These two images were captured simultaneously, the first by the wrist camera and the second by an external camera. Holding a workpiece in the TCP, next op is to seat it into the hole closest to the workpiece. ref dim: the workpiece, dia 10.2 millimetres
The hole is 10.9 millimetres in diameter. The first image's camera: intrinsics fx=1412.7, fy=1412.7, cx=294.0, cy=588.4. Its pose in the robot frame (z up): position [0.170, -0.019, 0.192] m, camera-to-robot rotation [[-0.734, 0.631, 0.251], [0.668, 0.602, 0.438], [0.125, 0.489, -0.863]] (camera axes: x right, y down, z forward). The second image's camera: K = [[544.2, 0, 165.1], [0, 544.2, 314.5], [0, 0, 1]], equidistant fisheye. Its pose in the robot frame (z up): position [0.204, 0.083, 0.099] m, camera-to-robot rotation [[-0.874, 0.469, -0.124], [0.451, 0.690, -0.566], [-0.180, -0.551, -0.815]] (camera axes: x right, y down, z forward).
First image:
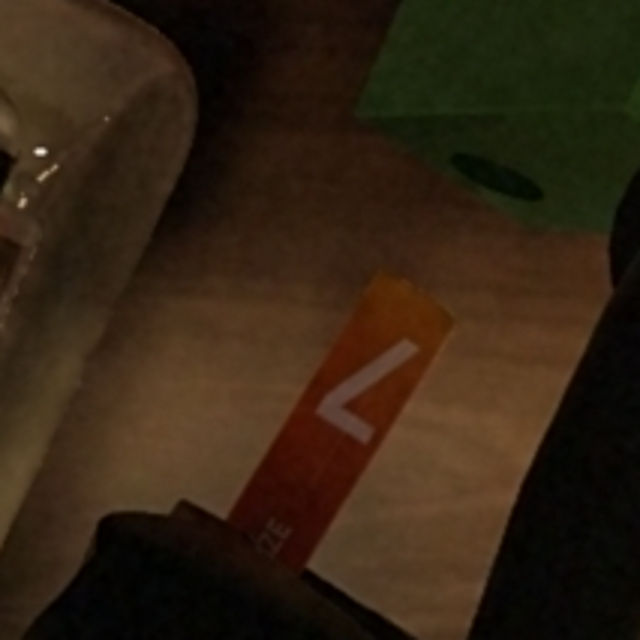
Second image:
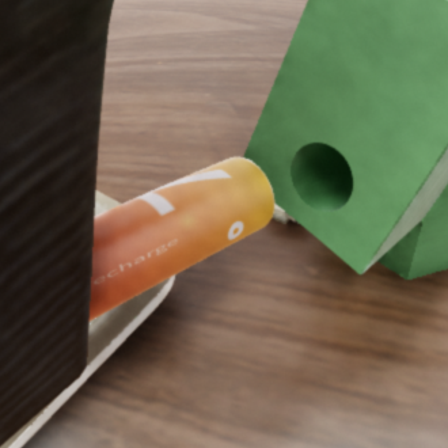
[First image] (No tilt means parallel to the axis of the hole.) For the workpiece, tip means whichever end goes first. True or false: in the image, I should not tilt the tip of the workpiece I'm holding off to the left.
False
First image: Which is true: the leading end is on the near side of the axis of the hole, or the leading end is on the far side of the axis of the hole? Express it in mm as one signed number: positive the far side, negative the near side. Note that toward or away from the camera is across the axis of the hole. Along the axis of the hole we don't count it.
-1.9
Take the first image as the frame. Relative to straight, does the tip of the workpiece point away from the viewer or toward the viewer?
toward
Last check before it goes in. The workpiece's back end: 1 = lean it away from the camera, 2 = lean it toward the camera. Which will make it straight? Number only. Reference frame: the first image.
2
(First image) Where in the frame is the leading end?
[419, 294]
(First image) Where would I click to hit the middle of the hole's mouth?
[496, 177]
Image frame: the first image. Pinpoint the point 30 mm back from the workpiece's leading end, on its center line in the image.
[271, 533]
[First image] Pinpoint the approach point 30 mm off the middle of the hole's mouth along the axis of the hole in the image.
[384, 436]
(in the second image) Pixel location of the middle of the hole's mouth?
[321, 177]
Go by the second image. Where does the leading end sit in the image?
[248, 192]
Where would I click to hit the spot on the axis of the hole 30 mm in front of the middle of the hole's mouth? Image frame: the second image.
[188, 247]
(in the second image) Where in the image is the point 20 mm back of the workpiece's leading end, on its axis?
[125, 251]
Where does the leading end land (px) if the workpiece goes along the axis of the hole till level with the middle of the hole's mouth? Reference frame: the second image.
[305, 164]
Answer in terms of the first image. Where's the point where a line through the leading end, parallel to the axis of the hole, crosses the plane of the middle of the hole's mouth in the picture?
[476, 163]
